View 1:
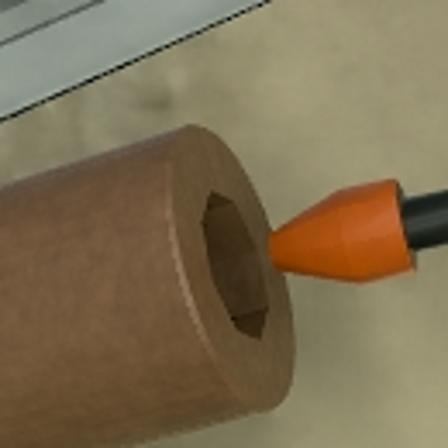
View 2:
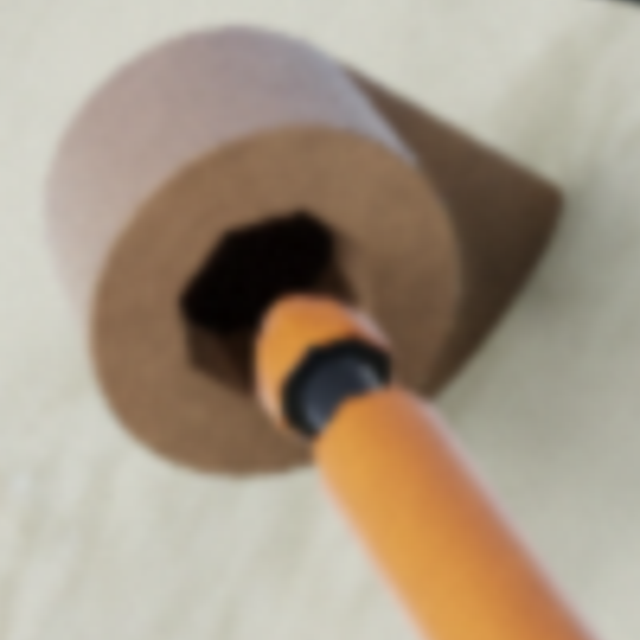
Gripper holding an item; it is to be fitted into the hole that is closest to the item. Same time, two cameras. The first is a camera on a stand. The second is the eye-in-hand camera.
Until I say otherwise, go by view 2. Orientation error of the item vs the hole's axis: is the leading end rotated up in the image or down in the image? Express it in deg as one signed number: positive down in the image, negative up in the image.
-9
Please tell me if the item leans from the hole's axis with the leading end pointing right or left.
left
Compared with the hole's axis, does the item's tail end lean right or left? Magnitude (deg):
right, 3°
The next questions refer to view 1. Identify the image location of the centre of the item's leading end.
(271, 252)
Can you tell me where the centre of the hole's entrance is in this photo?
(235, 265)
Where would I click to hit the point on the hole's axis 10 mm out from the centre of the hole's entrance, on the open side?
(327, 238)
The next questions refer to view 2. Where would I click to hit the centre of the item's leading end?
(287, 317)
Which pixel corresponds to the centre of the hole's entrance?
(275, 305)
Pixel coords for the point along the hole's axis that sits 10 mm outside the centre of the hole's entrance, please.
(296, 341)
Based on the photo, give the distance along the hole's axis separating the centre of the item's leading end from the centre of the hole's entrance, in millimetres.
3.9 mm
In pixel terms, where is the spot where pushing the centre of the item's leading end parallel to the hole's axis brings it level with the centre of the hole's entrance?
(279, 303)
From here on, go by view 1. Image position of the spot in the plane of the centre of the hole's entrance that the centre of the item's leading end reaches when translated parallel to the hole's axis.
(236, 263)
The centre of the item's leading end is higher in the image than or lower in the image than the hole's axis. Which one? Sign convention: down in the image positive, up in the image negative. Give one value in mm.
-0.2
